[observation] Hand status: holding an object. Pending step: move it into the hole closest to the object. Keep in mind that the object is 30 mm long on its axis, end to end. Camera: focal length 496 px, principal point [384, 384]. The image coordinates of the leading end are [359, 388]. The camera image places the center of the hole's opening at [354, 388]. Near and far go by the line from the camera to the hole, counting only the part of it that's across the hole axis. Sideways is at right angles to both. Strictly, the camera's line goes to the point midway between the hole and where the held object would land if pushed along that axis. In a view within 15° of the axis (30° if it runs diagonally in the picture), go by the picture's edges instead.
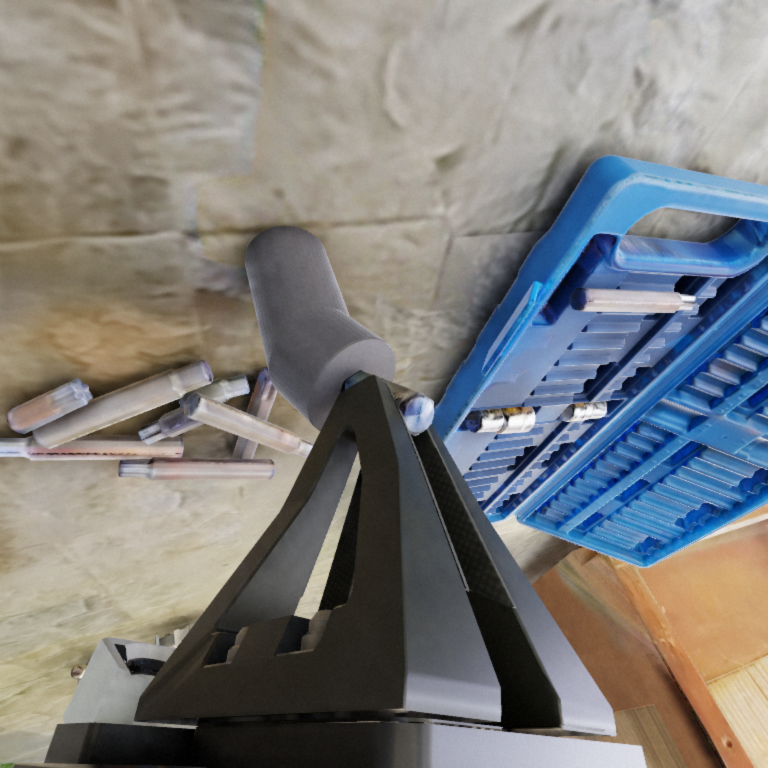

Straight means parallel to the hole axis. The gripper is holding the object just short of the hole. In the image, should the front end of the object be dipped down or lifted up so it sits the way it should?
up

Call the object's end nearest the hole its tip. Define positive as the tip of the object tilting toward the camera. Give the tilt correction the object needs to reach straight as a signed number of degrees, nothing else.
22
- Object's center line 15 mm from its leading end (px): [386, 400]
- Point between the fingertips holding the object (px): [380, 400]
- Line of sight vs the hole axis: 53°
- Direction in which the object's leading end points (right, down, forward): [-0.53, -0.21, 0.82]
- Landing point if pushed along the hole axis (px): [355, 385]
